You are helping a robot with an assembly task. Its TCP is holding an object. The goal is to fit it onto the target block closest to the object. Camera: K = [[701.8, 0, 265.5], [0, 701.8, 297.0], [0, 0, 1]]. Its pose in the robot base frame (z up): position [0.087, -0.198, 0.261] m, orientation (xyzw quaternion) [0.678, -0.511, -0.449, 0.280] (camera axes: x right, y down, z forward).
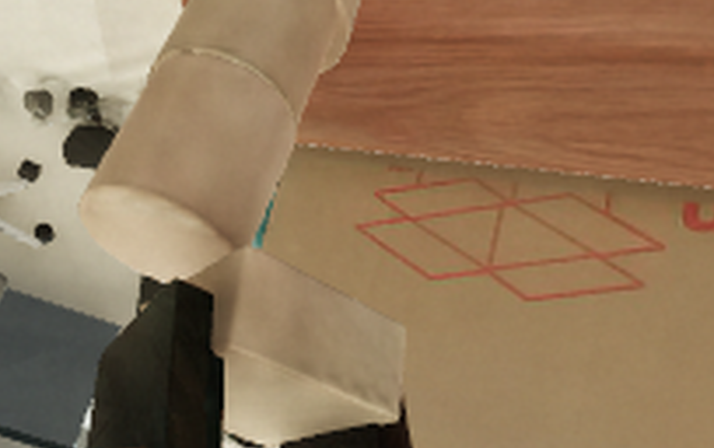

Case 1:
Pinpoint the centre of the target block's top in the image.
(157, 244)

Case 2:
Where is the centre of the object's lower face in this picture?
(268, 314)

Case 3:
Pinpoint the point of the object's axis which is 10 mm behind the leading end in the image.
(257, 375)

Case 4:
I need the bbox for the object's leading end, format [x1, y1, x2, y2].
[139, 238, 409, 368]

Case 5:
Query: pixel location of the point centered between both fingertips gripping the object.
(254, 362)

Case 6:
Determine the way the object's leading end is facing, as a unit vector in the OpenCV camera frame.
[0.16, -0.87, 0.46]

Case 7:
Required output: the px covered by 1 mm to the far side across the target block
2.7

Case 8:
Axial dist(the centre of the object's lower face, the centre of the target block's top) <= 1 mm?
No

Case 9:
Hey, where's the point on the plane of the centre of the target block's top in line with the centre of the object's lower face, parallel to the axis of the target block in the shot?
(284, 271)

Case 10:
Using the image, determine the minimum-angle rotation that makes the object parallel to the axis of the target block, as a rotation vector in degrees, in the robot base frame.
[-10, -1, 0]

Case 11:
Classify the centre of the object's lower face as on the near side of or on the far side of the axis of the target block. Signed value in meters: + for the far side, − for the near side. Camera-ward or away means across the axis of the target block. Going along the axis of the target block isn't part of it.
-0.0091

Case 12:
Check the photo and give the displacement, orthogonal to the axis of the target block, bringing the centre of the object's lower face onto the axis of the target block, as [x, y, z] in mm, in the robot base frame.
[-5.3, 21.8, 0.0]

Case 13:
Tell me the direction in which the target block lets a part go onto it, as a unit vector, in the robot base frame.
[0.00, 0.00, -1.00]

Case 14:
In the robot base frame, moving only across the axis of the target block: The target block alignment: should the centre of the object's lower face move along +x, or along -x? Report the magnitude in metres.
-x, 0.0053 m

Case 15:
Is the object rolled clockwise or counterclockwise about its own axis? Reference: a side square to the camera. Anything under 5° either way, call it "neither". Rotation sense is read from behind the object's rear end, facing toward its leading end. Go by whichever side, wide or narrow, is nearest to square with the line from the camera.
Clockwise

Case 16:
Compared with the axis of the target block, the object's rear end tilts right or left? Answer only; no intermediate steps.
Right

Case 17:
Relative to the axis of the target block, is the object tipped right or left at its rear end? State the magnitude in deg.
Right, 9°
